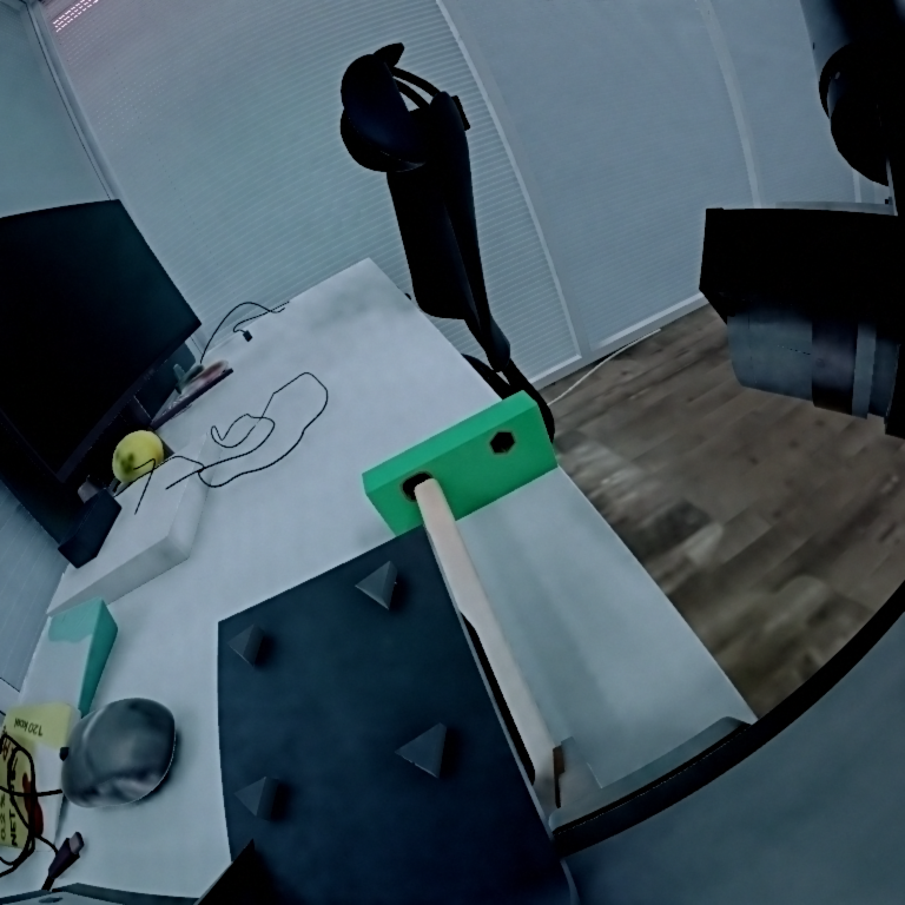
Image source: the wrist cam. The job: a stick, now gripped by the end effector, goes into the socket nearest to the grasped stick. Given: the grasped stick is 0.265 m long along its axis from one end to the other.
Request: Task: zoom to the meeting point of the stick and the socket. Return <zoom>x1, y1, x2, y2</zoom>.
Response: <zoom>380, 440, 500, 560</zoom>
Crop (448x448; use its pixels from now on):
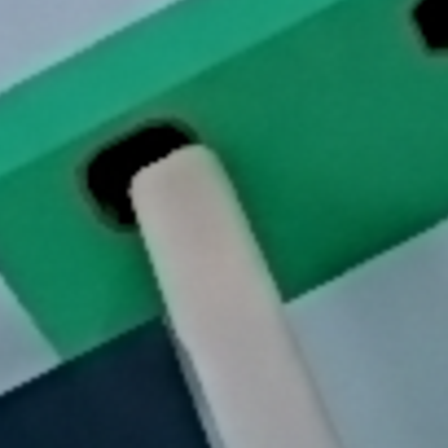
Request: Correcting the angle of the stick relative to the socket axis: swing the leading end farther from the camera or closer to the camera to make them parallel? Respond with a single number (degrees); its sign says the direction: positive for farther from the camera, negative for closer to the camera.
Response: 0.7
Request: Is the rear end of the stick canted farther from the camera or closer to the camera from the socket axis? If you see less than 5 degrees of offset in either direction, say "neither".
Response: neither
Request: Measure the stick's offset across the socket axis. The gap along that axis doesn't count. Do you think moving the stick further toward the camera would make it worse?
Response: No
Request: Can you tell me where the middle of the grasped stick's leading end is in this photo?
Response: [179, 187]
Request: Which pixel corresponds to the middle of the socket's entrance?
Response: [145, 175]
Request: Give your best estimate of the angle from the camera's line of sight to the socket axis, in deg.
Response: 35.9 degrees
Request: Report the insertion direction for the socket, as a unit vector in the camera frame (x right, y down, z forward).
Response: [-0.26, -0.49, 0.83]
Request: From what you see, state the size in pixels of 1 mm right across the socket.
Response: 7.2
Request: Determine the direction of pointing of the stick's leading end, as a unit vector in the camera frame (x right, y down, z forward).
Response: [-0.26, -0.50, 0.83]
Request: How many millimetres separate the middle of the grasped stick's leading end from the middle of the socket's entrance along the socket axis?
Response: 2 mm
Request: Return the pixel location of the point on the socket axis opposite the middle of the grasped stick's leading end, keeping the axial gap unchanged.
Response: [147, 182]
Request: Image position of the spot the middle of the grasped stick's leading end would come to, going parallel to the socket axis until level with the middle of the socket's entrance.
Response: [176, 180]
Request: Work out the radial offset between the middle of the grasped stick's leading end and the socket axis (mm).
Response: 5 mm
